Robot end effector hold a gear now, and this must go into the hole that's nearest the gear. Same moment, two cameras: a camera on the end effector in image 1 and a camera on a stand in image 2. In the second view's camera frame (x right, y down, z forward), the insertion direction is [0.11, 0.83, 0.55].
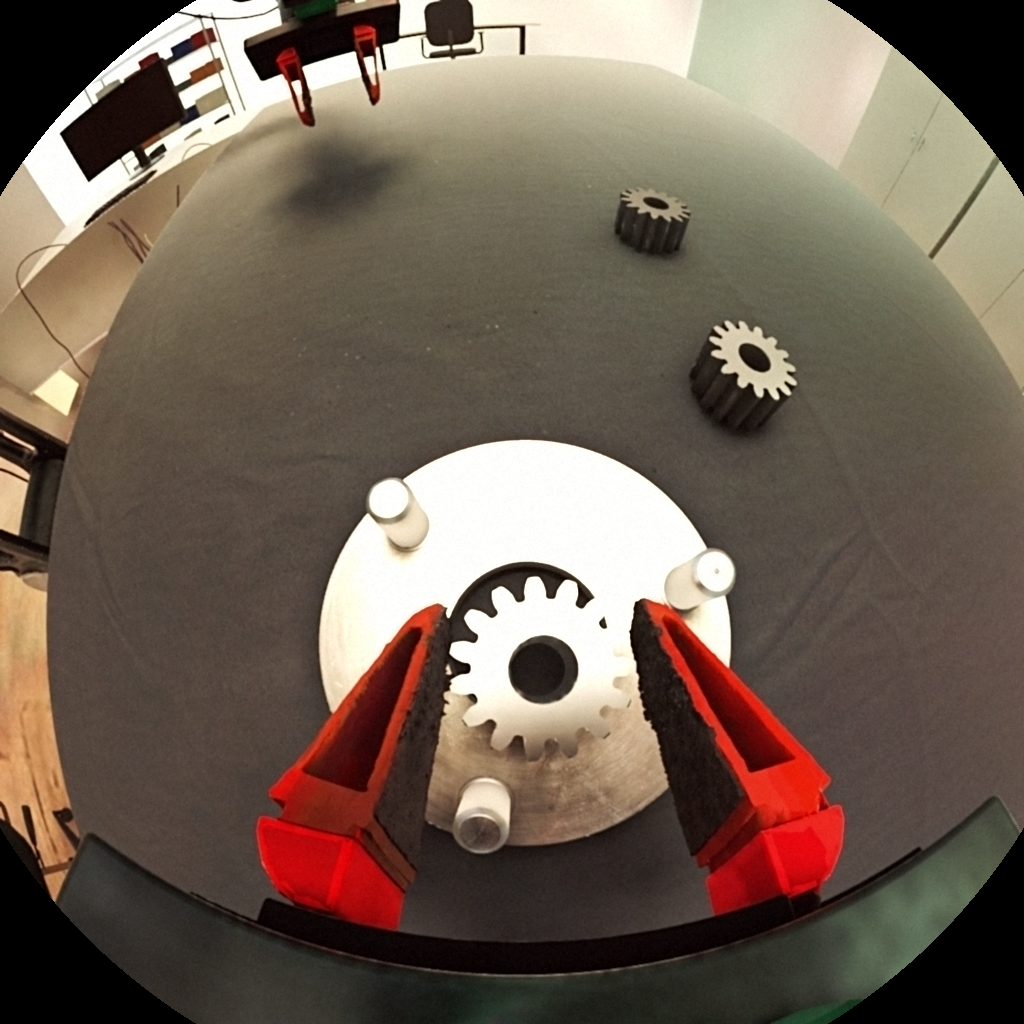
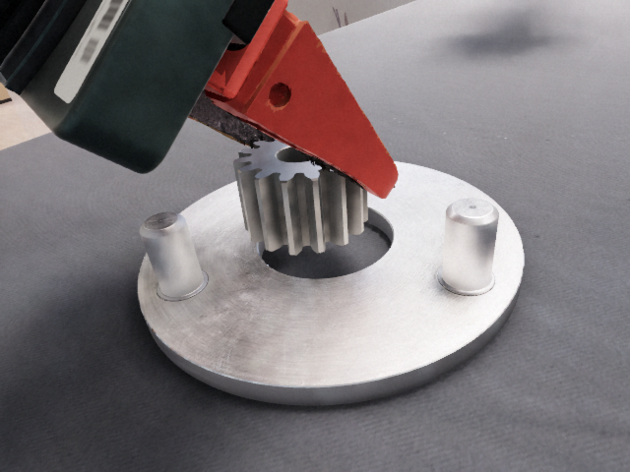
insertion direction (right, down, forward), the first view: [0.01, 0.34, 0.94]
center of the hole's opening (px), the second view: (324, 235)
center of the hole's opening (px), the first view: (527, 640)
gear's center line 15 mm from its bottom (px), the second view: (302, 182)
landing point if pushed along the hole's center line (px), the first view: (535, 668)

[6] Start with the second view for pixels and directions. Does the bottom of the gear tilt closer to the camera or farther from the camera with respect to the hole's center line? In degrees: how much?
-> 1° closer

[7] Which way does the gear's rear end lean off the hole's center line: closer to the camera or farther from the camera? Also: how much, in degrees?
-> 1° farther
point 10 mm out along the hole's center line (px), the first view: (528, 639)
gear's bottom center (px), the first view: (537, 669)
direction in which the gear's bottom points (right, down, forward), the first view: [0.01, 0.37, 0.93]

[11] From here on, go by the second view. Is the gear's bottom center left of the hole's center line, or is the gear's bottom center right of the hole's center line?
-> left

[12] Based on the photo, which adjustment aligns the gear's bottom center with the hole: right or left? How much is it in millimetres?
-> 5.9 mm right
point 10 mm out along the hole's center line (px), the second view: (322, 212)

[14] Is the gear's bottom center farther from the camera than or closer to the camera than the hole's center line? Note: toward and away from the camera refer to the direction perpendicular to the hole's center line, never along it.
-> closer
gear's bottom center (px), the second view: (306, 221)
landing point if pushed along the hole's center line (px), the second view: (310, 247)
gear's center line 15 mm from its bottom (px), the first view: (540, 669)

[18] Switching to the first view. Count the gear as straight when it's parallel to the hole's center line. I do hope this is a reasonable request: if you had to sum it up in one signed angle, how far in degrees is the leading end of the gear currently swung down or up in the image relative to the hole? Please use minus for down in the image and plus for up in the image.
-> -2°
